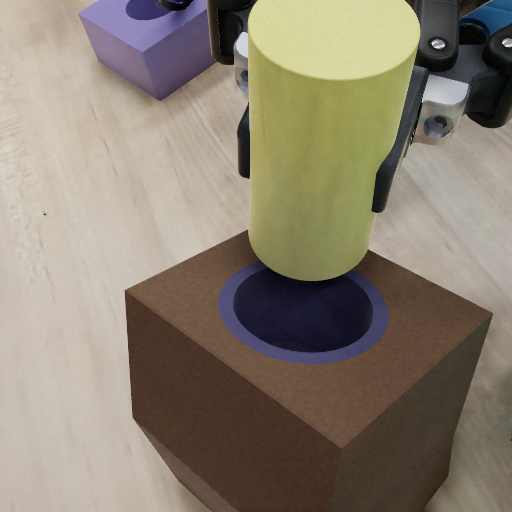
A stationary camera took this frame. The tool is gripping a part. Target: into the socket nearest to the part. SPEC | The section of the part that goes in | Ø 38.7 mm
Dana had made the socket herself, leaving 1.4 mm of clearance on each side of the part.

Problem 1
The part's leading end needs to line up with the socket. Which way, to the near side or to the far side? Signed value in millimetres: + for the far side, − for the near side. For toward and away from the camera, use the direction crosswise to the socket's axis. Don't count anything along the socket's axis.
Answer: -23.7
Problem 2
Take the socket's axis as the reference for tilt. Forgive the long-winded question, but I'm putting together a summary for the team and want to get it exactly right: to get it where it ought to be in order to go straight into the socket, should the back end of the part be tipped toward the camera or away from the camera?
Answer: Away
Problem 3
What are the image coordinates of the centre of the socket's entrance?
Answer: (303, 304)
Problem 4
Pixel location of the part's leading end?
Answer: (309, 230)
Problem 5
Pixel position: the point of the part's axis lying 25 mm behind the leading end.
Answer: (315, 175)
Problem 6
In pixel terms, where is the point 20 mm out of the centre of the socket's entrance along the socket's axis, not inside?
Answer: (310, 246)
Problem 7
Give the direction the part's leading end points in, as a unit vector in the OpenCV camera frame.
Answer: [-0.01, 0.59, 0.80]
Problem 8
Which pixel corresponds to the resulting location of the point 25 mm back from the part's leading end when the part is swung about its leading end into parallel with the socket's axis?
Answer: (318, 157)
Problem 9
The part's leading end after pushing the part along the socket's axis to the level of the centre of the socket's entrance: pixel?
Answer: (306, 259)
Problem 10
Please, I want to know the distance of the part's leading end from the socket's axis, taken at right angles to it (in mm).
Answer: 23.7
